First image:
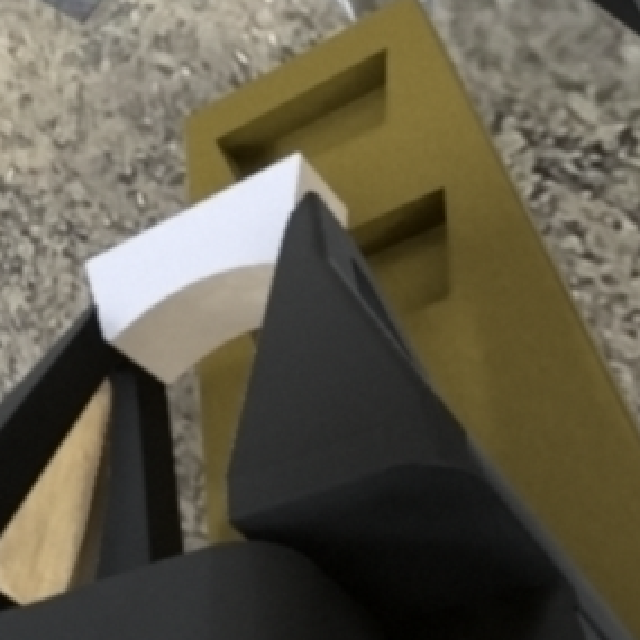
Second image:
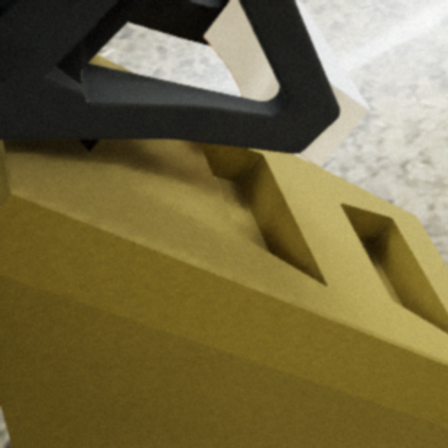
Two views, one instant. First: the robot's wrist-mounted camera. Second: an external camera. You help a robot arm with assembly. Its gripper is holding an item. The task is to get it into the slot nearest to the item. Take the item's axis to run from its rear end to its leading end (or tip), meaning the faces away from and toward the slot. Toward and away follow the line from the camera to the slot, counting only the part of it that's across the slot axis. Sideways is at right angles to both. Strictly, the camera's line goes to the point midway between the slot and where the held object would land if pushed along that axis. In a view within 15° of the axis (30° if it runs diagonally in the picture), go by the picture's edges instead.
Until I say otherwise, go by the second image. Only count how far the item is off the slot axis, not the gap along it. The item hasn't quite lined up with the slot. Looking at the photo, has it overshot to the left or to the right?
It has overshot to the left.
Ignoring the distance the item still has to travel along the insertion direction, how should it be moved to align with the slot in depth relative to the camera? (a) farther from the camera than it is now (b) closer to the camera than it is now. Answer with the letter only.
b
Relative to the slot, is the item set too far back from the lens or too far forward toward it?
Too far back from the lens, 4.4 mm.
